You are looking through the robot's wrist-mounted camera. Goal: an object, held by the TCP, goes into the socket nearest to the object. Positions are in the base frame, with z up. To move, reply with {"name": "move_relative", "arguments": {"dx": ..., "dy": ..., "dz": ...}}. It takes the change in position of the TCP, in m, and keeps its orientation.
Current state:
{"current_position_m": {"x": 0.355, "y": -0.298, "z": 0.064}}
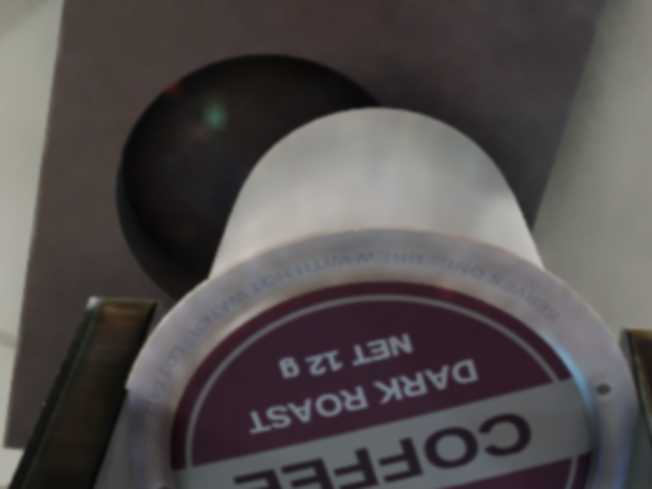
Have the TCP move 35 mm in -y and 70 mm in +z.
{"name": "move_relative", "arguments": {"dx": 0.000, "dy": -0.035, "dz": 0.070}}
